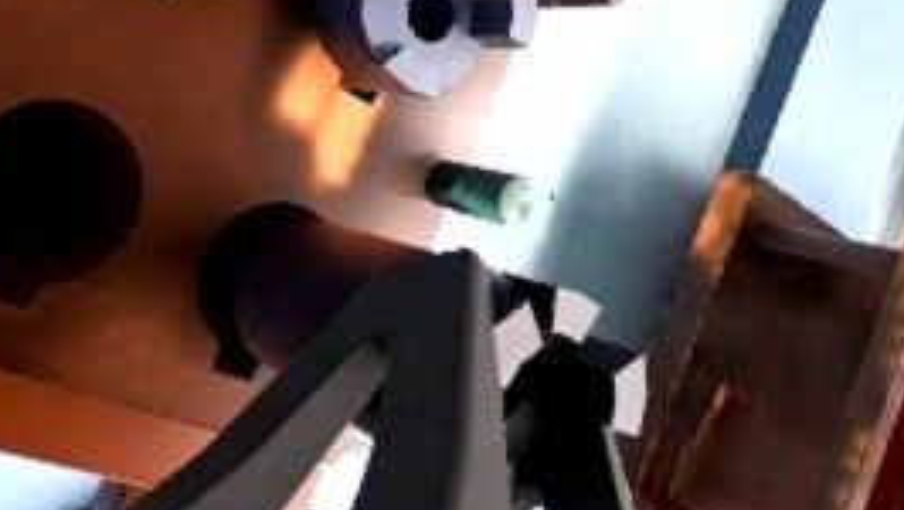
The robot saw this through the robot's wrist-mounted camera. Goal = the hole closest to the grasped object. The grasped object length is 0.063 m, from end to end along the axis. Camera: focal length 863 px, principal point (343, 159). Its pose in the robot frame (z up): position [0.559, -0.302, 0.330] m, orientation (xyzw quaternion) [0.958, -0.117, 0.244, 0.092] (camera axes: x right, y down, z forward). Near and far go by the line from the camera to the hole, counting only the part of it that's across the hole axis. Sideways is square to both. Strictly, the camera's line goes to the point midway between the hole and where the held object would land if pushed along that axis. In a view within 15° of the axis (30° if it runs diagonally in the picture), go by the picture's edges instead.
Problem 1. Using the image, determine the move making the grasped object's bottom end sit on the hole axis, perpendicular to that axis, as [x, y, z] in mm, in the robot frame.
[-4.0, 0.5, 0.0]
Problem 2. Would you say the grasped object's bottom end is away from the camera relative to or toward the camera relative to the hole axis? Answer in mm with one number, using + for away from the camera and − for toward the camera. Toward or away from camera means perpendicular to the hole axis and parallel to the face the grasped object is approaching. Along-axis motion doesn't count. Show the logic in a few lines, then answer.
Leading end at (306, 296), hole at (270, 292)
Gap along the axis ≈ 6.6 mm
Pushed straight in, it lands at (290, 287)
Its miss has a component of 15.0 px away from the camera
Scale that way ≈ 4.75 px/mm
Offset = 15.0 / 4.75 = 3.2 mm
Answer: +3.2
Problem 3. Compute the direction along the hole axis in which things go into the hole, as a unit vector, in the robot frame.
[0.00, 0.00, -1.00]
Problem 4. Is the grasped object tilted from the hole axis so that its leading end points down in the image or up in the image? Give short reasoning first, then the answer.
Leading end at (306, 296)
50 mm back along its center line: (487, 379)
If it were straight, that would be at (484, 396)
The difference has a component of 16.3 px up in the image
At about 7.92 px/mm, that's 16.3 / 7.92 = 2.1 mm
Its tail end leans asin(2.1 / 50) = 2° that way, so its leading end points down in the image
Answer: Down
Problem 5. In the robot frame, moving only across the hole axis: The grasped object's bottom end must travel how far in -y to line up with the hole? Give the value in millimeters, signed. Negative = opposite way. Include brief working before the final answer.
Move down in the image ≈ 2.6 mm, along [-0.73, -0.69, 0.00]
Move away from the camera ≈ -3.2 mm, along [0.69, -0.73, 0.00]
y: 2.6 × -0.69 + -3.2 × -0.73 = 0.5 mm
Answer: -0.5
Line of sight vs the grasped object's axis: 31 deg
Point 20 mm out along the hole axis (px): (321, 323)
